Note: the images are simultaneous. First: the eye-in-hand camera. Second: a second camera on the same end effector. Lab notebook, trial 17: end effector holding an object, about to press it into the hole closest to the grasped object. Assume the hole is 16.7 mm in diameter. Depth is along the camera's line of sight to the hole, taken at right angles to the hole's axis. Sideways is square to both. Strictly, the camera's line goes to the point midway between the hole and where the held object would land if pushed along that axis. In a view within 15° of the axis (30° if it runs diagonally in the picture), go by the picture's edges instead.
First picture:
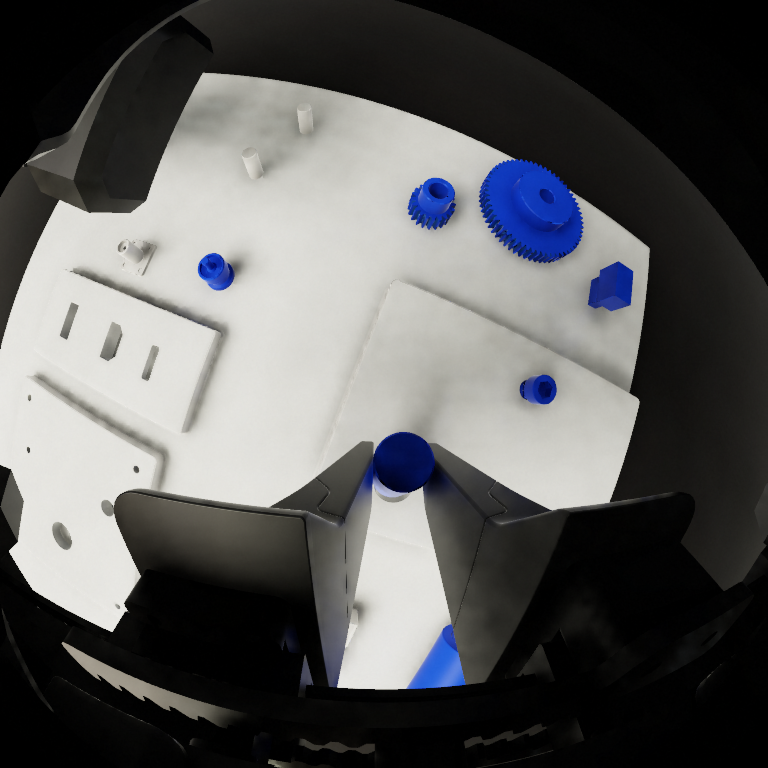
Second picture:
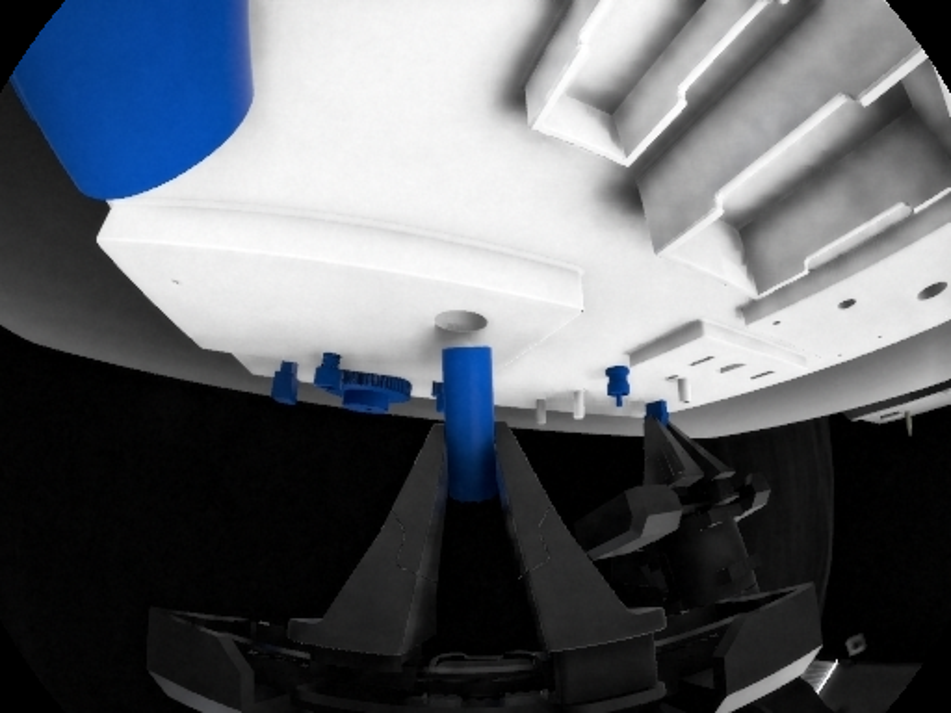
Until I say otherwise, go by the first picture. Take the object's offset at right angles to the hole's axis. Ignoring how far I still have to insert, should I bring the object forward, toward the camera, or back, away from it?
I should bring it back.
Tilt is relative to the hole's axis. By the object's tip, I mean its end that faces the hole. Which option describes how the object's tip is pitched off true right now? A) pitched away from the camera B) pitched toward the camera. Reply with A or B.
A
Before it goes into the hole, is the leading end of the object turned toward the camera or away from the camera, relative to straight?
away
